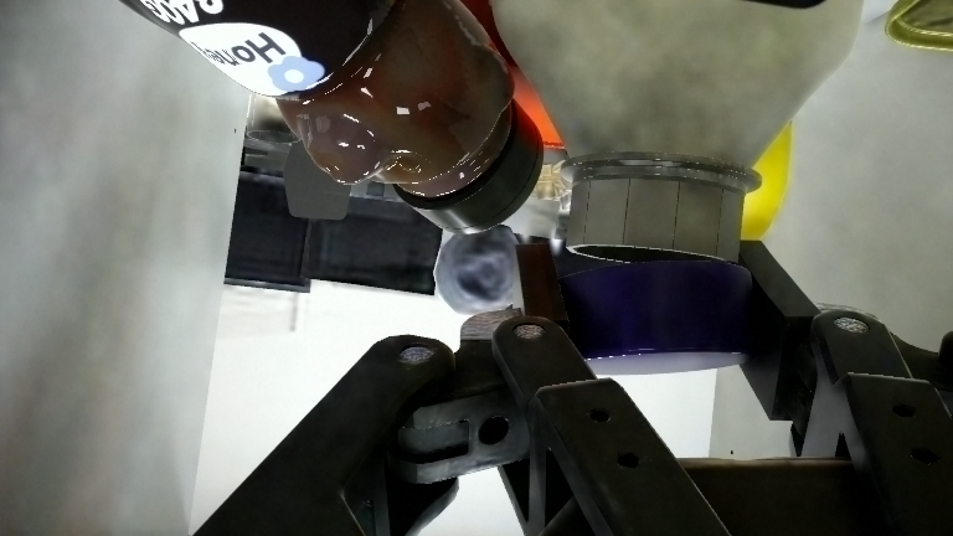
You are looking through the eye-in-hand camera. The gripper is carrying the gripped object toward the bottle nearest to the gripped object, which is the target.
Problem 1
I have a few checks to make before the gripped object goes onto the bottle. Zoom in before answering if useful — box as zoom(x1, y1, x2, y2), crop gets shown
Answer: zoom(480, 110, 850, 480)
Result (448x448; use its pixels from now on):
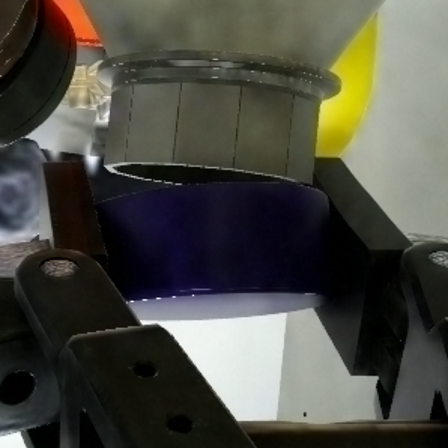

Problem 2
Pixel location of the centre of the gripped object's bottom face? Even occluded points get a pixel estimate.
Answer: (200, 208)

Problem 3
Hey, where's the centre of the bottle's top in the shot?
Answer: (205, 178)

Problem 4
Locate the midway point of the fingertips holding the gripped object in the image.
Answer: (184, 206)

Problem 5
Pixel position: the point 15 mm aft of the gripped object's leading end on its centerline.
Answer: (206, 297)

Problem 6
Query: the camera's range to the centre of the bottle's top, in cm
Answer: 16.4 cm

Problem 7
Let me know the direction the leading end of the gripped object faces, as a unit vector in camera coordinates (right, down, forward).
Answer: [-0.02, -0.97, 0.24]

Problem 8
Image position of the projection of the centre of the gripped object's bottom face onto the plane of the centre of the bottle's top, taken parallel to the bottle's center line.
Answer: (203, 176)

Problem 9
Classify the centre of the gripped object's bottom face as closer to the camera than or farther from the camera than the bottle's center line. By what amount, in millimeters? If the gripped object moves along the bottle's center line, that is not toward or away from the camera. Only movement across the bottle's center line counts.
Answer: Can't tell exactly from this view: probably between 7 mm closer and 4 mm farther. A closer look or another angle would help.

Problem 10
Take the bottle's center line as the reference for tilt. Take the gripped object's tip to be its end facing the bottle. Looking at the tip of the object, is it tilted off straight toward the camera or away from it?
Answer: Away

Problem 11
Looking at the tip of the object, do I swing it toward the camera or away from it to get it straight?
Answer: Toward

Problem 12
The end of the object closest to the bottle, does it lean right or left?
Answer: It leans left.
